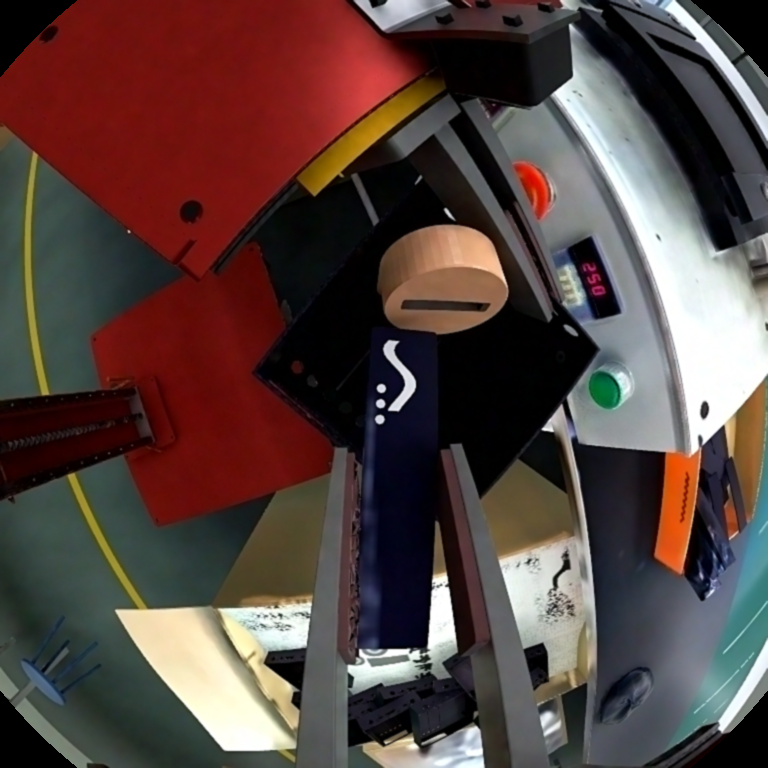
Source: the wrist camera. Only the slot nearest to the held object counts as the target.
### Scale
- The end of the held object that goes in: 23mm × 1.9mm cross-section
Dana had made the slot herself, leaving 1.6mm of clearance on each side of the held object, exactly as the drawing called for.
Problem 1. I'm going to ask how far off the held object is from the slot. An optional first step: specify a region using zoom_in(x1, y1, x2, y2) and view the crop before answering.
zoom_in(210, 210, 570, 570)
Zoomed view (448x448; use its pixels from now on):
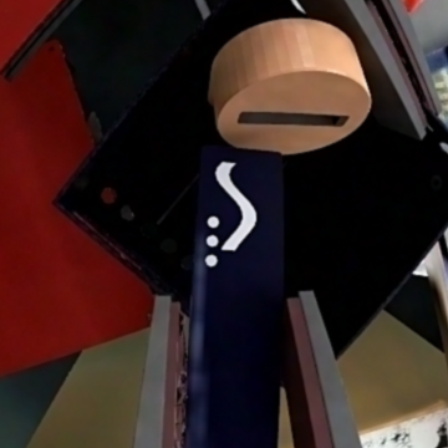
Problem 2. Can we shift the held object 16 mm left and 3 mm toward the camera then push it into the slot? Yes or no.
No. That move goes the wrong way. Swing the held object's tail end 7° right, pivoting on its leading end. Twist it 2° clockwise, as seen from its tail end. Shift the held object 16 mm right and 3 mm toward the camera. Then guide it straight in.
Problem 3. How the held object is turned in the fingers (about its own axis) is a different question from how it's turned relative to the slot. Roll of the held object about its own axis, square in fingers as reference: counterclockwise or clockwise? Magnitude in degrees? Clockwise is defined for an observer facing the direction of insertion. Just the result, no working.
5° clockwise
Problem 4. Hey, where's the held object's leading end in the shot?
(241, 148)
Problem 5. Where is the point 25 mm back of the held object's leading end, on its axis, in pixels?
(239, 236)
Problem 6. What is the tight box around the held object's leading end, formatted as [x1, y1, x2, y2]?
[200, 143, 282, 154]
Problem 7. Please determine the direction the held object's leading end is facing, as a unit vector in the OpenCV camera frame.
[0.04, -0.95, 0.31]
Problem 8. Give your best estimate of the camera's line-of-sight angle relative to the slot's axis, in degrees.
59
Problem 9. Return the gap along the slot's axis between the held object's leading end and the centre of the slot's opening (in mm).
5
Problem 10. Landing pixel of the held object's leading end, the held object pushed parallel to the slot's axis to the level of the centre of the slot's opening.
(239, 133)
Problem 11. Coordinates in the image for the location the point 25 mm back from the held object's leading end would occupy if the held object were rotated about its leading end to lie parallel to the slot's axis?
(252, 235)
